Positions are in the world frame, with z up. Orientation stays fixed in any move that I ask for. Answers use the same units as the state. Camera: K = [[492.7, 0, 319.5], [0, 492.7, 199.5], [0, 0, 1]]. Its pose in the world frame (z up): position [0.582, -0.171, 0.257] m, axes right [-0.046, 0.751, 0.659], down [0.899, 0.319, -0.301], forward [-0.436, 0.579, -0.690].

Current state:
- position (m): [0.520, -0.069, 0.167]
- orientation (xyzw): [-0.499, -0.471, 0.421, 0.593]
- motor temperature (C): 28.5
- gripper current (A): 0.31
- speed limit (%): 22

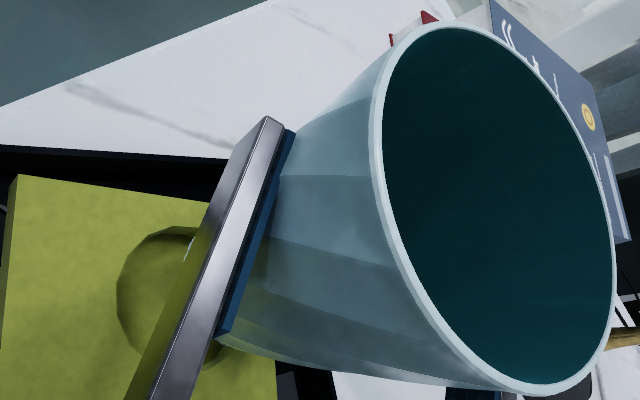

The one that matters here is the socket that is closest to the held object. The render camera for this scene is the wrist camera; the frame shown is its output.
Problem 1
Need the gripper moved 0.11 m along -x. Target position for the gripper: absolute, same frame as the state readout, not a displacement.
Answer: [0.410, -0.069, 0.167]
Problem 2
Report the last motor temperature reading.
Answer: 28.5 C
